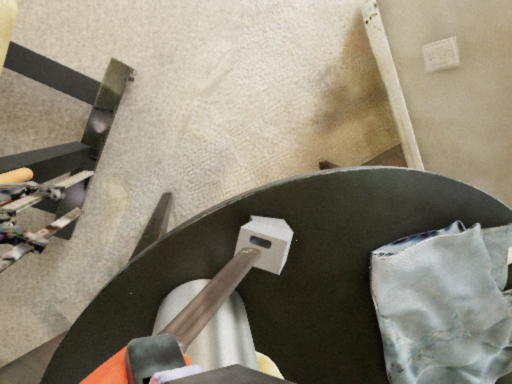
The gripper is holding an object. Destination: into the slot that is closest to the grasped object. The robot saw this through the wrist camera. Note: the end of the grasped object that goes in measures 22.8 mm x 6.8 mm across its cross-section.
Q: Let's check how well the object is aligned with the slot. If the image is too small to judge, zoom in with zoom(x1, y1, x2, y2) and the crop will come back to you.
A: zoom(210, 190, 310, 290)
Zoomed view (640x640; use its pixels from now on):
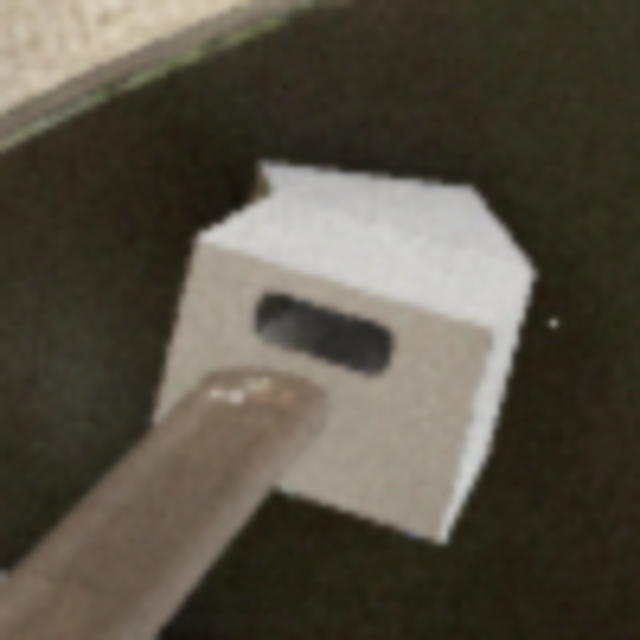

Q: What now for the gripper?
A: Turn the object 8° clockwise, as seen from its tail end. Move the object 7 mm right and 9 mm up in the image. Then guide it straight in.

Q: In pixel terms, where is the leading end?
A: [279, 386]

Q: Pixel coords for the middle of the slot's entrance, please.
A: [322, 333]

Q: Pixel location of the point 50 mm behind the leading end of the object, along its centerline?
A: [189, 482]

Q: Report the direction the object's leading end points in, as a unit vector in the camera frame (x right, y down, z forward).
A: [0.25, -0.07, 0.97]

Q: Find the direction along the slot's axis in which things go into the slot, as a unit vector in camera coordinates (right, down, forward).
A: [0.26, -0.05, 0.96]

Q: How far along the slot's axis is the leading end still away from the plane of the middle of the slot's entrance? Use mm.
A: Can't tell exactly at this size: probably 0 to 11 mm. A closer look would settle it.

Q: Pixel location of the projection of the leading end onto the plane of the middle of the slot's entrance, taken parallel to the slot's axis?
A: [282, 383]

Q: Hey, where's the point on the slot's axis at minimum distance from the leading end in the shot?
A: [320, 336]
